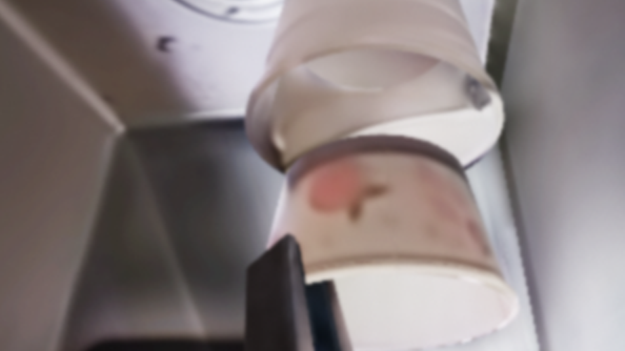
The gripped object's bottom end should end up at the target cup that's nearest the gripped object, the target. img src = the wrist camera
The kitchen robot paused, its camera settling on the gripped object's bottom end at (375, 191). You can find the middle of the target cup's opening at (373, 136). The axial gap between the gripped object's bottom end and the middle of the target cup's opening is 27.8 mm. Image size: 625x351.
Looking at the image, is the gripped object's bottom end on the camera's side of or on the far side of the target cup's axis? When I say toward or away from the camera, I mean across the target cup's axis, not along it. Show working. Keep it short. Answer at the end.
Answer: Leading end at (375, 191), target cup at (373, 136)
Gap along the axis ≈ 27.8 mm
Pushed straight in, it lands at (374, 145)
Its miss has a component of 8.4 px away from the camera
Scale that way ≈ 1.06 px/mm
Offset = 8.4 / 1.06 = 7.9 mm
So: far side
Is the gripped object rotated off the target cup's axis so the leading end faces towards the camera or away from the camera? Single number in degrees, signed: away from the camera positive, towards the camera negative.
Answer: 5
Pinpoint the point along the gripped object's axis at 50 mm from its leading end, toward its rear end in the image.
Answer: (379, 286)
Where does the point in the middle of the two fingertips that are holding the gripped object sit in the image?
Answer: (287, 264)
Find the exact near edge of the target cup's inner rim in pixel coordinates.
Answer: (371, 48)
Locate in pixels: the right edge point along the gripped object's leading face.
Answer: (466, 188)
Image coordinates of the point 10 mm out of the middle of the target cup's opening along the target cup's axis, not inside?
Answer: (373, 153)
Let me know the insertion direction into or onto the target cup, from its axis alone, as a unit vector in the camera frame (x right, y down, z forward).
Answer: [0.00, -0.89, 0.45]
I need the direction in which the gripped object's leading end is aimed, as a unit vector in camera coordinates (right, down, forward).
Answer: [-0.02, -0.85, 0.53]
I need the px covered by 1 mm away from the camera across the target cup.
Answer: 1.1
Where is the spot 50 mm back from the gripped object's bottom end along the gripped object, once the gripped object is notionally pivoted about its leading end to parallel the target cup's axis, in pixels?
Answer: (377, 289)
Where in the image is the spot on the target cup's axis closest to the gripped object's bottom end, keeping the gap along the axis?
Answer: (374, 184)
